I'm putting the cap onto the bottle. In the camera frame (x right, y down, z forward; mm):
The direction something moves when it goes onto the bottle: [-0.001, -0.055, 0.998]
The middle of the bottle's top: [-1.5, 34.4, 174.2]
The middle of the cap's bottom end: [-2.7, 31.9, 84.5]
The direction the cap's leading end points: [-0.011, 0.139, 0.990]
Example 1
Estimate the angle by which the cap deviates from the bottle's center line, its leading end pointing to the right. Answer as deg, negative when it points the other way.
-1
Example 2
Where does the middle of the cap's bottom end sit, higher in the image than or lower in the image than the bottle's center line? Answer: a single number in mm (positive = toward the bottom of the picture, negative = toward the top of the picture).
-7.4
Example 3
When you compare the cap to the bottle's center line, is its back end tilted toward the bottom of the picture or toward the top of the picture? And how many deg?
Up, 11 deg
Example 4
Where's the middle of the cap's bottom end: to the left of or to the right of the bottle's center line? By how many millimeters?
Left, 1.3 mm
